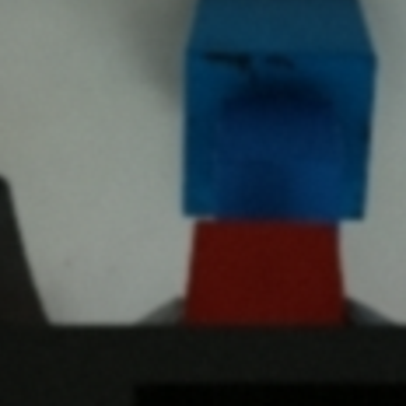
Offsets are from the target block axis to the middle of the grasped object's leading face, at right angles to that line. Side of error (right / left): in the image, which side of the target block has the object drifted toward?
Left
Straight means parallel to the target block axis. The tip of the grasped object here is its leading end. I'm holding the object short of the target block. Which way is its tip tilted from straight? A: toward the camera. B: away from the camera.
A
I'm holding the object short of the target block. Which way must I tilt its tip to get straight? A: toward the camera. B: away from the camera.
B
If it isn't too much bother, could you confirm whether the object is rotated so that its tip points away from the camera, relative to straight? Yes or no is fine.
No
